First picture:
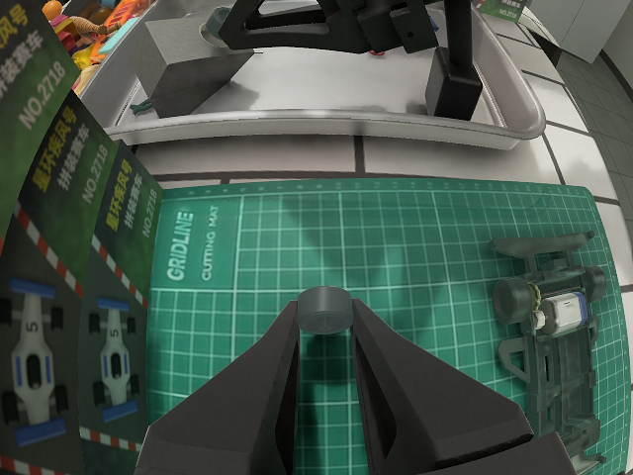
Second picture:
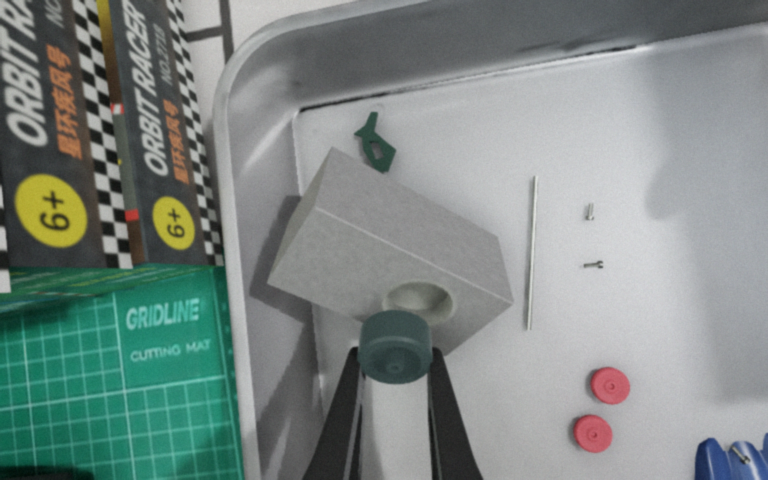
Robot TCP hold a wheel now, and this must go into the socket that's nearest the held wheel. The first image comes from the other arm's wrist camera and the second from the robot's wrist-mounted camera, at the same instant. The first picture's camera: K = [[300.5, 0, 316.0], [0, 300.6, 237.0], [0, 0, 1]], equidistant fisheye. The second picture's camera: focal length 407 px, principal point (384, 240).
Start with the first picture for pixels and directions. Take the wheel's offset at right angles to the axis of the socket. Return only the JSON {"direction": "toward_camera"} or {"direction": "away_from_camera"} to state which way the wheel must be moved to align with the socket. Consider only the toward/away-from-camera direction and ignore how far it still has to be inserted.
{"direction": "away_from_camera"}
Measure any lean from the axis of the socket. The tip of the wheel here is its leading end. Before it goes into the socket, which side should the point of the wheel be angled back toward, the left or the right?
It should be angled back toward the left.
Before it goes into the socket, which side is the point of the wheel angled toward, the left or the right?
It's angled toward the right.
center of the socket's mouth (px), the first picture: (216, 34)
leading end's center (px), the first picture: (221, 30)
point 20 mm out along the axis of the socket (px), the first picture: (233, 13)
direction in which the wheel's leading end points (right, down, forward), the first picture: [-0.64, 0.26, 0.72]
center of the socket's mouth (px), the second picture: (417, 305)
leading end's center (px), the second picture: (395, 332)
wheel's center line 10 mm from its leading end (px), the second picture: (394, 360)
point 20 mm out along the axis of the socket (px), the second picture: (418, 361)
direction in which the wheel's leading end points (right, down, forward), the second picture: [0.04, -0.59, 0.80]
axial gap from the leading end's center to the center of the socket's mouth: 9.4 mm
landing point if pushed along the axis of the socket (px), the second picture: (396, 308)
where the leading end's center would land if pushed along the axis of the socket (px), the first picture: (213, 40)
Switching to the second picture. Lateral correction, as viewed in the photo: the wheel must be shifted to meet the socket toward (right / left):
Right
